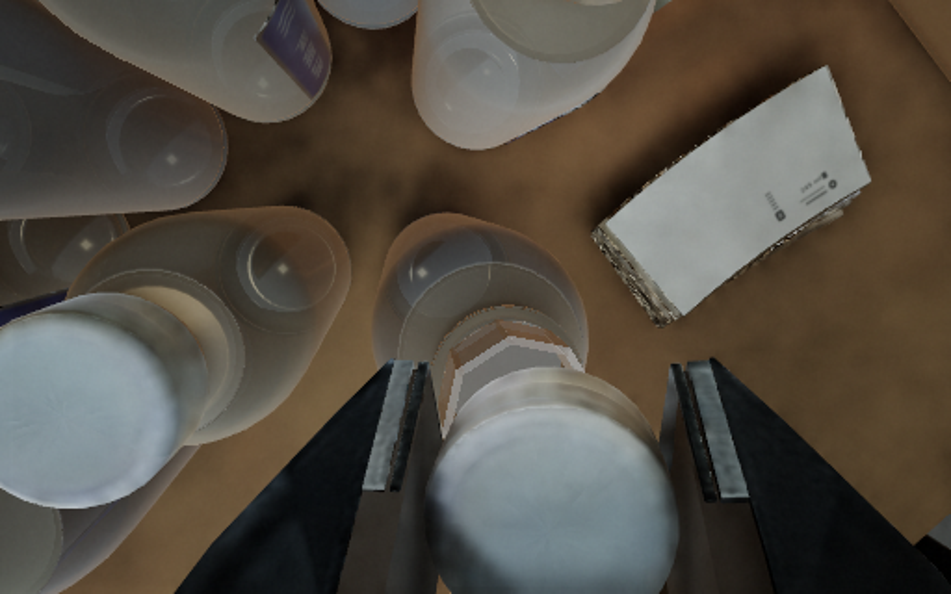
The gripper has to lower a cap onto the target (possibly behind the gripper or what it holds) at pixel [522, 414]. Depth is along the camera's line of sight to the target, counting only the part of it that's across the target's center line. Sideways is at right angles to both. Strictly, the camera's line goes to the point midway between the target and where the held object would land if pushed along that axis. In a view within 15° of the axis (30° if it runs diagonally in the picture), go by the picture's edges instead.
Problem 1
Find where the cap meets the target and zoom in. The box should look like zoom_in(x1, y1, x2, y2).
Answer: zoom_in(320, 174, 740, 594)
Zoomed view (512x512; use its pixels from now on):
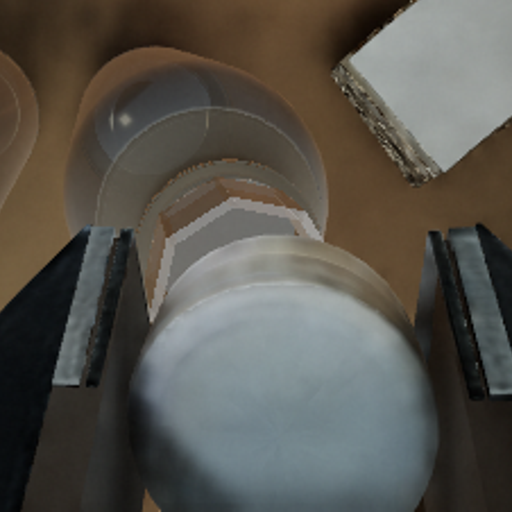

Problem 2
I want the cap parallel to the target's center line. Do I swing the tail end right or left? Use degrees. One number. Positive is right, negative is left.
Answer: +12

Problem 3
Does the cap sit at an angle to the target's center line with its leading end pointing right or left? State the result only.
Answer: right

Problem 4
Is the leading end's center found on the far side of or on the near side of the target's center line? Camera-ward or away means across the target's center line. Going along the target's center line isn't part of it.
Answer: far side

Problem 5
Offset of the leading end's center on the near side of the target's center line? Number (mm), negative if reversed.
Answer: -5

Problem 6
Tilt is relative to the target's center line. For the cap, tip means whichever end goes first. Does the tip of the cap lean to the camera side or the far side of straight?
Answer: It leans to the far side, by 7°.
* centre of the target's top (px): (247, 292)
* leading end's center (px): (281, 362)
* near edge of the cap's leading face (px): (220, 245)
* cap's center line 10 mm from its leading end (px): (280, 399)
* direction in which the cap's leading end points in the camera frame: [0.13, -0.14, 0.98]
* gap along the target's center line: 13 mm
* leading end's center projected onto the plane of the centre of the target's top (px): (259, 322)
